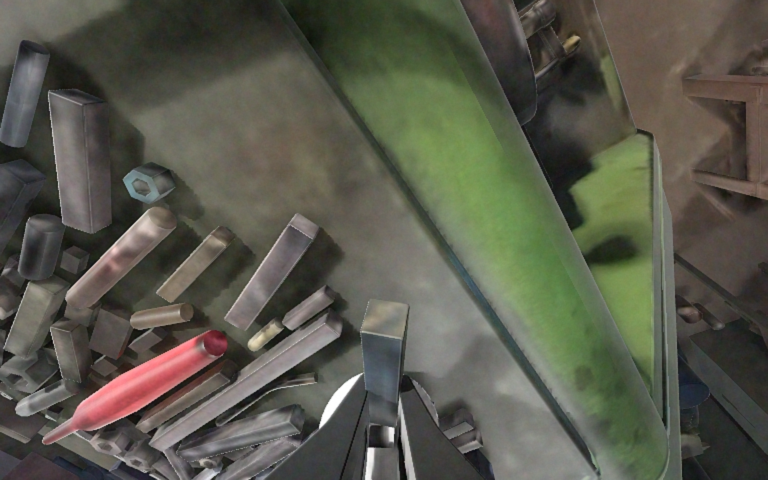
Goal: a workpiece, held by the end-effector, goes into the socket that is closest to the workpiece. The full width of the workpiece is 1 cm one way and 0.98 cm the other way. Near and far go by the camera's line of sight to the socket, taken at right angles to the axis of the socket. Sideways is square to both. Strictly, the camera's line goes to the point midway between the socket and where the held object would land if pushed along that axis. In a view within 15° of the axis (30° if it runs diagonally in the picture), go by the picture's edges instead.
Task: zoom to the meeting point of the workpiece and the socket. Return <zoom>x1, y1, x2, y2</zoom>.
<zoom>320, 340, 460, 480</zoom>
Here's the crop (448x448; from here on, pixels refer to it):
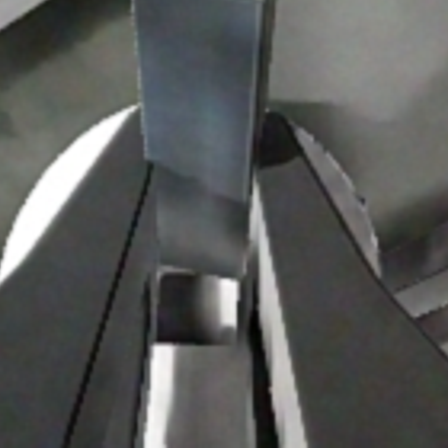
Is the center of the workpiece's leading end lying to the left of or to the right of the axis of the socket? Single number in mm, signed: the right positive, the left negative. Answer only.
4
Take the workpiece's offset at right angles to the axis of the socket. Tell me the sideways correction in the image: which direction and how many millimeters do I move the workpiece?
Left, 4 mm
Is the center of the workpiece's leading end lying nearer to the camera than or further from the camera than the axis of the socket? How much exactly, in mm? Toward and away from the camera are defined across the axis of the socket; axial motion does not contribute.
Further, 3 mm
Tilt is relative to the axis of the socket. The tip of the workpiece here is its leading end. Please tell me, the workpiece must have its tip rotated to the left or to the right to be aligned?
To the right.
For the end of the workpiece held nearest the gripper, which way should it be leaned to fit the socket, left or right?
left
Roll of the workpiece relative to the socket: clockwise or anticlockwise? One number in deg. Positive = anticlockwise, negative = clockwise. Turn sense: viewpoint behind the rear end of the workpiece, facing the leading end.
-9
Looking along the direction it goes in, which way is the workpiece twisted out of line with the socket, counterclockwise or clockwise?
It's twisted 9° clockwise out of line.
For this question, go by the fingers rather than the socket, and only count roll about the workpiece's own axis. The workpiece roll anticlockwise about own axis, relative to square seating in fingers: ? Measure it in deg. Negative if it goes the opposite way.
-9
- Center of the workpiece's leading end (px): (206, 226)
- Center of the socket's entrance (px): (186, 285)
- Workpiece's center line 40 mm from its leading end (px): (208, 54)
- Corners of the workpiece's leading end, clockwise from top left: (173, 171), (258, 188), (243, 285), (152, 265)
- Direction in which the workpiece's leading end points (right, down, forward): [0.00, 0.72, 0.69]
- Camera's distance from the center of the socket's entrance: 13.2 cm
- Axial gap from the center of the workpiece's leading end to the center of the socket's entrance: 4 mm
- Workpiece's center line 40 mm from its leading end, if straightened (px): (157, 59)
